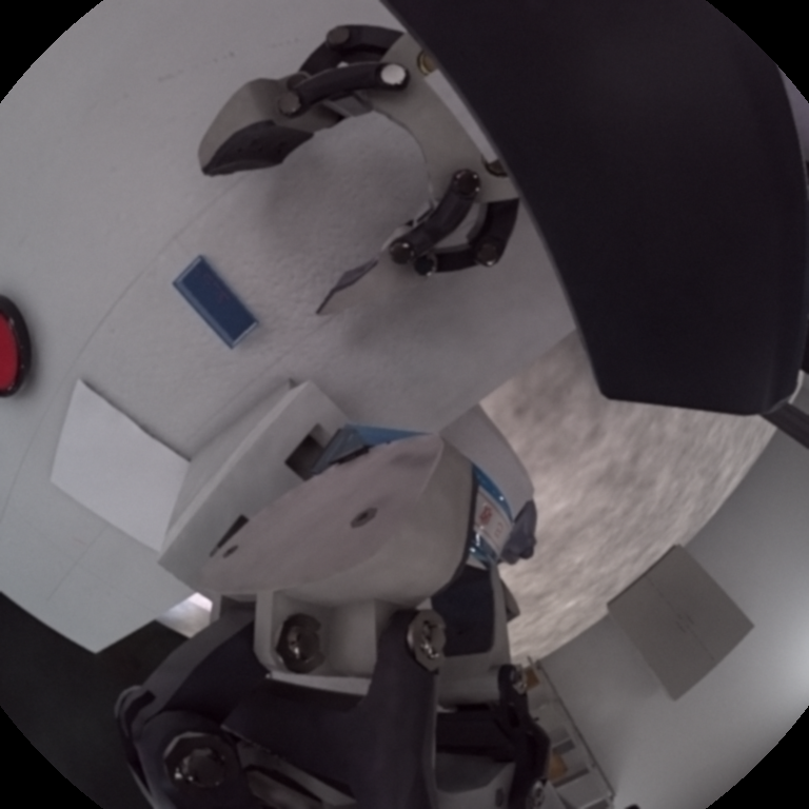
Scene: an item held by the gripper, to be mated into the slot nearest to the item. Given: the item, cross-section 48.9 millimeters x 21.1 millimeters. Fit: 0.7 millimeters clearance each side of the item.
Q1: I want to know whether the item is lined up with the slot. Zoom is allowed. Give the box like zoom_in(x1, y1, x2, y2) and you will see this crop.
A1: zoom_in(260, 290, 590, 620)
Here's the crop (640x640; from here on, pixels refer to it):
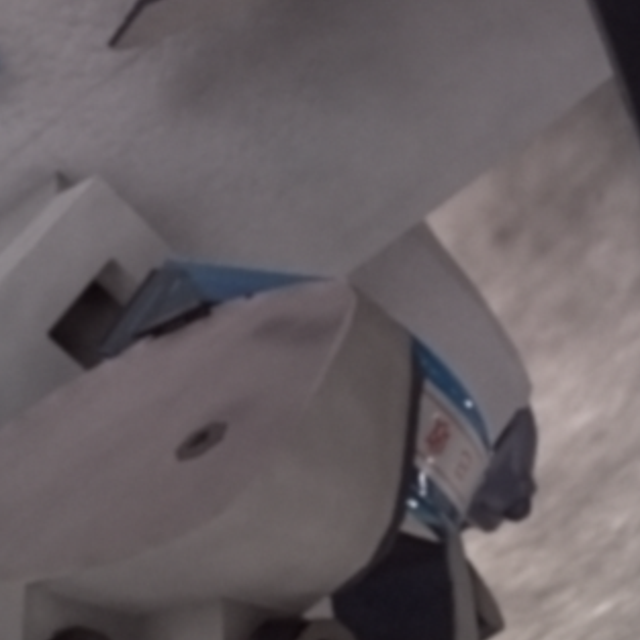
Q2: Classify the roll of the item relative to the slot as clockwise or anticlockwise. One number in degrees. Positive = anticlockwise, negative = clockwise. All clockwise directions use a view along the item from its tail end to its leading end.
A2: 3.6
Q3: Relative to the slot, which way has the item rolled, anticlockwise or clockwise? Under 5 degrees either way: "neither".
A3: neither
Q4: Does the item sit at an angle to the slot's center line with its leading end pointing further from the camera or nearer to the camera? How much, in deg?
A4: nearer, 4.2 degrees
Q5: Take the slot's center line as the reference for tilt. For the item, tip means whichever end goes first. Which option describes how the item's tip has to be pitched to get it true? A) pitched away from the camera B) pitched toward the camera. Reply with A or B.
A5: A
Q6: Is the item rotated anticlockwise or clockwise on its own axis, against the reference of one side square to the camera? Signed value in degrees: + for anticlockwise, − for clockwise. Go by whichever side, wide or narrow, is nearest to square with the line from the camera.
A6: -20.4
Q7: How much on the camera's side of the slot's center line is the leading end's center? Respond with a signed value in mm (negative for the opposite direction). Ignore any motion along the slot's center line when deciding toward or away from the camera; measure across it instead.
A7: 0.4
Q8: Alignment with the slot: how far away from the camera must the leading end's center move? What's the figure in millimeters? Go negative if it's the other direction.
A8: 0.4
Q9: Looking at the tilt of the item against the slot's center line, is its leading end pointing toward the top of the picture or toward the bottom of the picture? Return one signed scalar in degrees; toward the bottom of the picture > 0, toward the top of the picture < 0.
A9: -1.4
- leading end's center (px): [209, 378]
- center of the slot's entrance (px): [159, 369]
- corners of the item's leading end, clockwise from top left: [151, 266], [305, 403], [262, 473], [93, 345]
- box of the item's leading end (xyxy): [93, 266, 305, 473]
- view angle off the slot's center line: 24.2 degrees
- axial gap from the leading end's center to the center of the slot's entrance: 24.6 mm
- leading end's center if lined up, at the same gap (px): [210, 382]
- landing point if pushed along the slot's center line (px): [158, 366]
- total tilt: 4.4 degrees
